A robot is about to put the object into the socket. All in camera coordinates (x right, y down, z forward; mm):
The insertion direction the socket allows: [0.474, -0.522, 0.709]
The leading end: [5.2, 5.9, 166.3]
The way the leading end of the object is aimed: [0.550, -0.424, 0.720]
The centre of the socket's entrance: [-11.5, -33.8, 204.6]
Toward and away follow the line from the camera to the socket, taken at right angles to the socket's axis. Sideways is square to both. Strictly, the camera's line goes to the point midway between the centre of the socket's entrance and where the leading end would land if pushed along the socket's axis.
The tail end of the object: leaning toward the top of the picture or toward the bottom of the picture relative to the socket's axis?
up
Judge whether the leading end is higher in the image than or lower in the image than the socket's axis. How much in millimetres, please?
37.6 mm lower
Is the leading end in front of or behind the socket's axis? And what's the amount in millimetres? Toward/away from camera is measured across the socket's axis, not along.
17.7 mm in front
